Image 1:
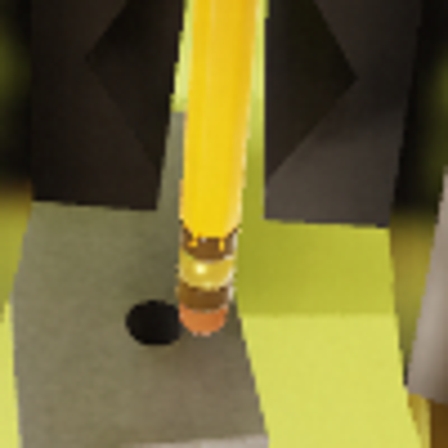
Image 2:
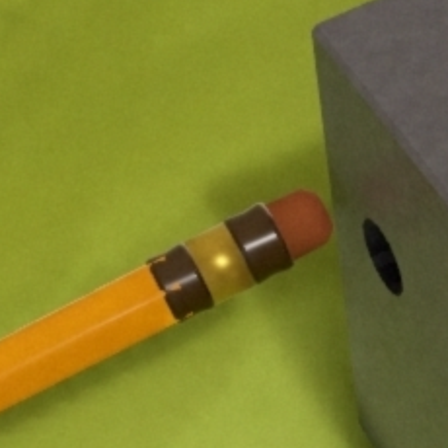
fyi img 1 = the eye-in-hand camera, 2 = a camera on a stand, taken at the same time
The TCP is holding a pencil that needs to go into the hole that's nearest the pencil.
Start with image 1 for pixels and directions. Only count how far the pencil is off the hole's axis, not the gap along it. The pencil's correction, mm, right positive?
-6 mm
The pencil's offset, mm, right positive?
6 mm
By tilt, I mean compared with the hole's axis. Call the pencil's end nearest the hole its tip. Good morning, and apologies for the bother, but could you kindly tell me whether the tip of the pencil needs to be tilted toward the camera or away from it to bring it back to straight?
Away
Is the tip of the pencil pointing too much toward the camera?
Yes
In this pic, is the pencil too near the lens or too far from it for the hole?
Too near
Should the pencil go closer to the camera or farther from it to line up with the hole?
Farther
